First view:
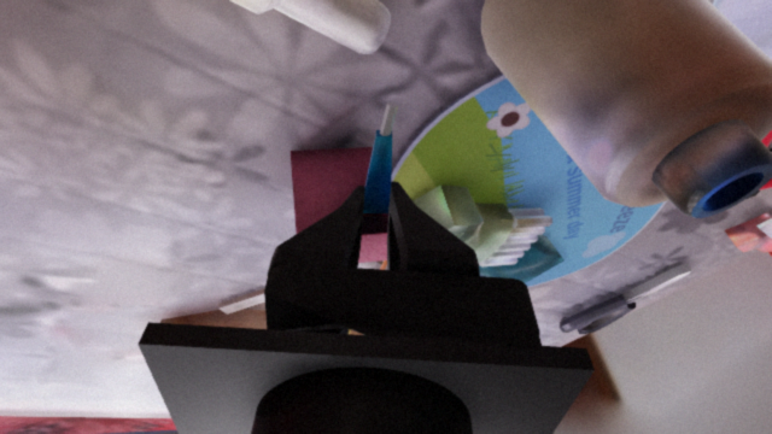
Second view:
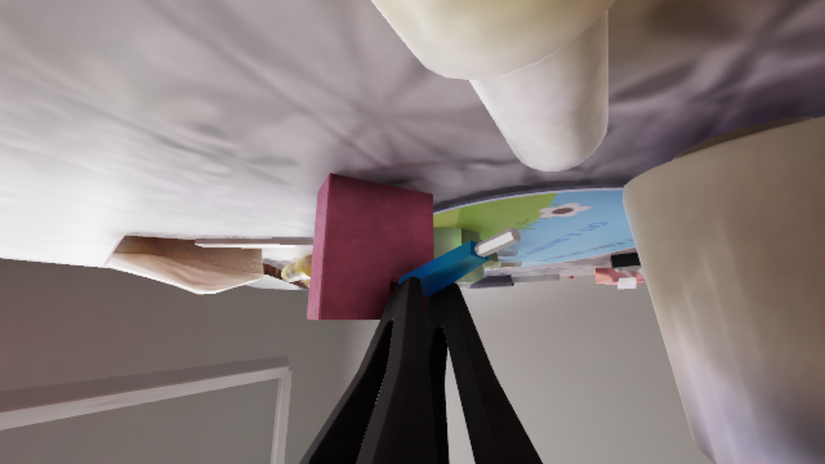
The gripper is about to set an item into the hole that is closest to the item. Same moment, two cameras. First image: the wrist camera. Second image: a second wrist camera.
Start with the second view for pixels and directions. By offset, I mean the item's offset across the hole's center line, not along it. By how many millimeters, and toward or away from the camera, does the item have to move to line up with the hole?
2.4 mm toward the camera.
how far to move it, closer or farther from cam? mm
closer, 2.4 mm
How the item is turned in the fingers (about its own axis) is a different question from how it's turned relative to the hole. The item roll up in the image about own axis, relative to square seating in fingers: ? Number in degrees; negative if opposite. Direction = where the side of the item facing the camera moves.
-0.5
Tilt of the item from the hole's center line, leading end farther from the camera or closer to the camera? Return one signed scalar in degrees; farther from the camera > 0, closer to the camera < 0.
-5.1
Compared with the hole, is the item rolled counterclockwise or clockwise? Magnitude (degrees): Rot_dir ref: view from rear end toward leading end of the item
12.0° clockwise
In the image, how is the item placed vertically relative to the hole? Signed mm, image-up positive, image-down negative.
-1.4 mm
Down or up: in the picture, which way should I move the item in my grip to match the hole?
up
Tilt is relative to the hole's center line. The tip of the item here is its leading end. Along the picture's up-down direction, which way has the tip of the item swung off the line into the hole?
Downward
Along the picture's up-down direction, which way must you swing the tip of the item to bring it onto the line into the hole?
Upward
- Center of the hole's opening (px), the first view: (369, 211)
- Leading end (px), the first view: (375, 211)
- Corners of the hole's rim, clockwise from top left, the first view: (352, 207), (383, 205), (385, 215), (354, 217)
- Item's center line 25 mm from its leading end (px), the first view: (381, 164)
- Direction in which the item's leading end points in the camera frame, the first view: [-0.12, 0.77, 0.63]
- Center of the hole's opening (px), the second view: (406, 285)
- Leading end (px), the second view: (413, 288)
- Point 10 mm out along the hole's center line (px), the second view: (418, 283)
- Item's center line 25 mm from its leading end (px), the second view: (451, 267)
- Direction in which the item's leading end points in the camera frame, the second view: [-0.50, 0.42, 0.76]
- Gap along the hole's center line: 0.08 cm
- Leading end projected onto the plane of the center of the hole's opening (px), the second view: (412, 288)
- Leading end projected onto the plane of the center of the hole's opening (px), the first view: (375, 212)
